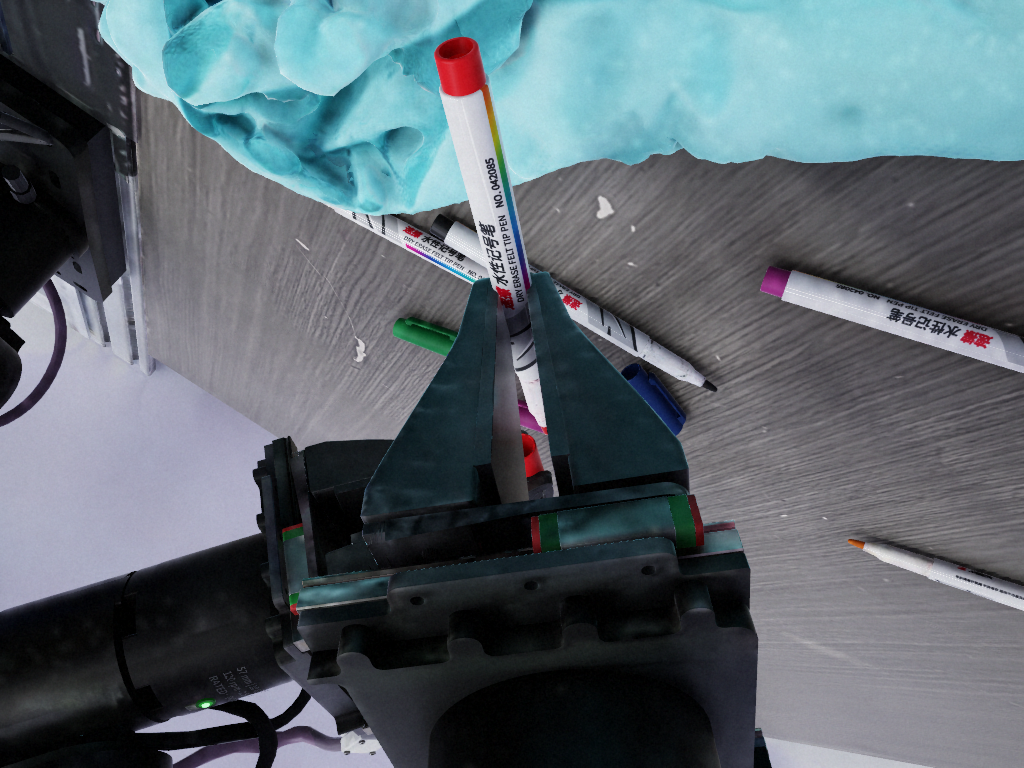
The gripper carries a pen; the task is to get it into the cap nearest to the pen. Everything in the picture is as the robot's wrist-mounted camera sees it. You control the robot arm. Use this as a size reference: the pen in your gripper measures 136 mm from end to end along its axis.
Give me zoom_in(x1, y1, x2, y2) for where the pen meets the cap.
zoom_in(490, 350, 630, 490)
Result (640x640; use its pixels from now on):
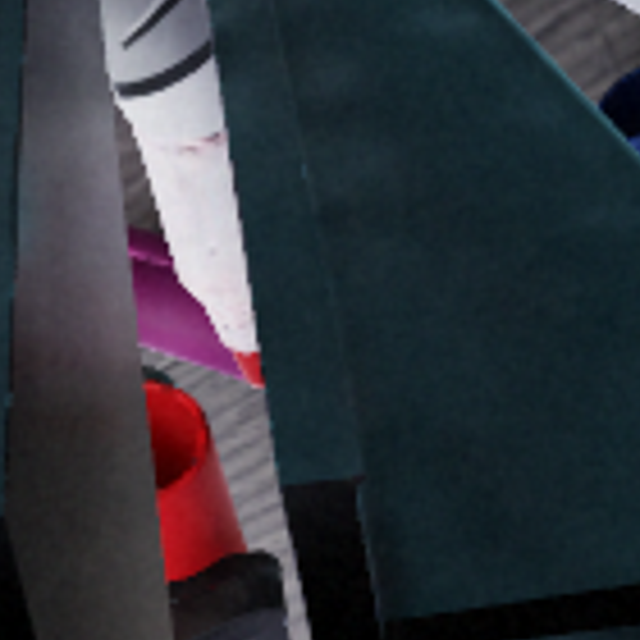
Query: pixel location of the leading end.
(263, 381)
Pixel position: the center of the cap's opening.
(136, 439)
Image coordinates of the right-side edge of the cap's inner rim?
(197, 423)
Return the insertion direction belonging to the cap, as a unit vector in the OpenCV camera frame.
[0.17, 0.60, 0.79]
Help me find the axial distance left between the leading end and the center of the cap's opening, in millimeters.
1.3 mm
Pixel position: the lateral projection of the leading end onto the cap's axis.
(133, 430)
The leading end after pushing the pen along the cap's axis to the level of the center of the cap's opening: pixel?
(265, 391)
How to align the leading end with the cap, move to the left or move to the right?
left
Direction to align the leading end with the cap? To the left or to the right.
left
